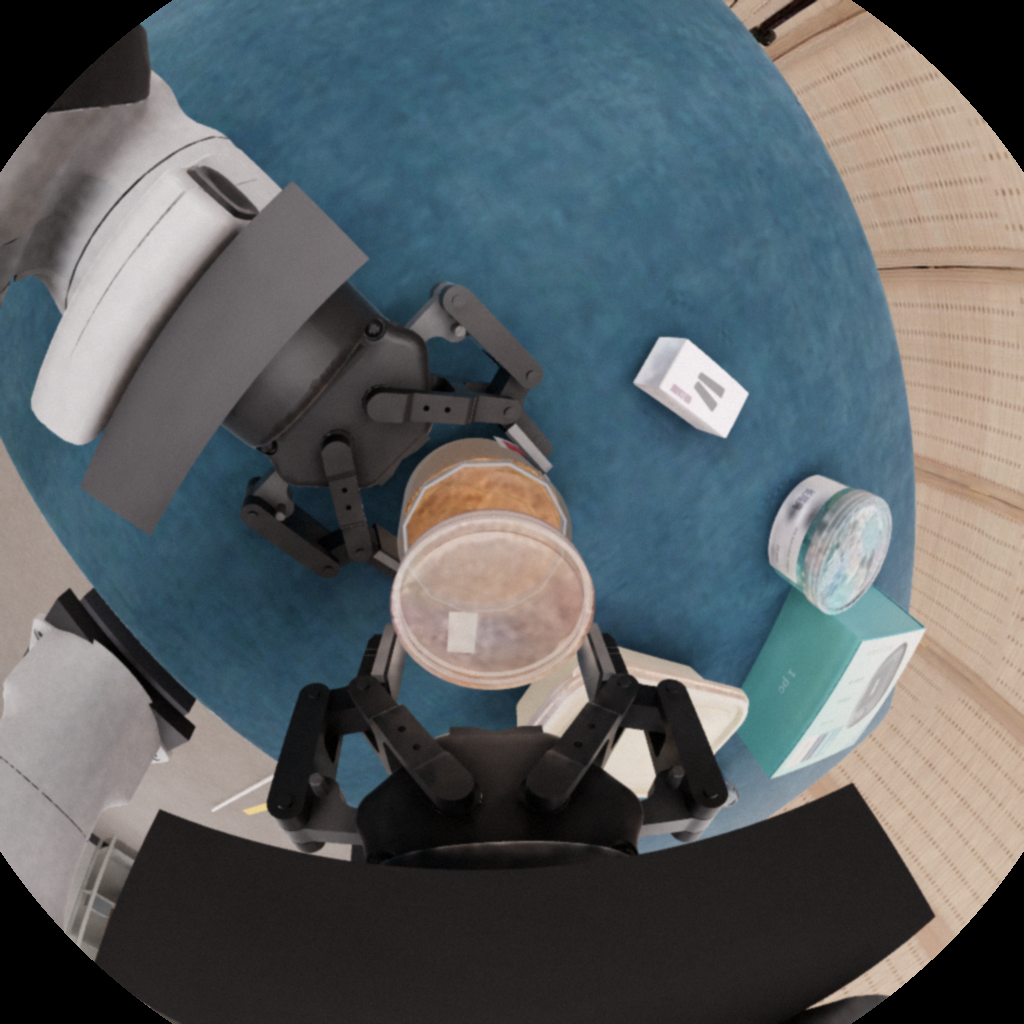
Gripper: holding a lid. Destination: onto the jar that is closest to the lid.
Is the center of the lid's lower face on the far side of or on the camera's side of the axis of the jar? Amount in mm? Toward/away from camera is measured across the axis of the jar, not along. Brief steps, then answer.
Leading end at [492, 601], jar at [486, 543]
Gap along the axis ≈ 23.6 mm
Pushed straight on, it lands at [486, 575]
Its miss has a component of 31.3 px away from the camera
Scale that way ≈ 1.86 px/mm
Offset = 31.3 / 1.86 = 16.8 mm
Answer: 16.8 mm to the far side

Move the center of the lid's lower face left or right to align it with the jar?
Right

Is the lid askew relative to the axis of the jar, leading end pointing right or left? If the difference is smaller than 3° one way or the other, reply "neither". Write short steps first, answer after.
Leading end at [492, 601]
10 mm back along its center line: [493, 614]
If it were straight, that would be at [495, 614]
The difference has a component of 2.5 px left
At about 2.4 px/mm, that's 2.5 / 2.4 = 1.0 mm
Its tail end leans asin(1.0 / 10) = 6° that way, so its leading end points right
Answer: Right
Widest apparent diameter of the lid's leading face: 196 px
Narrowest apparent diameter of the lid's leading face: 165 px
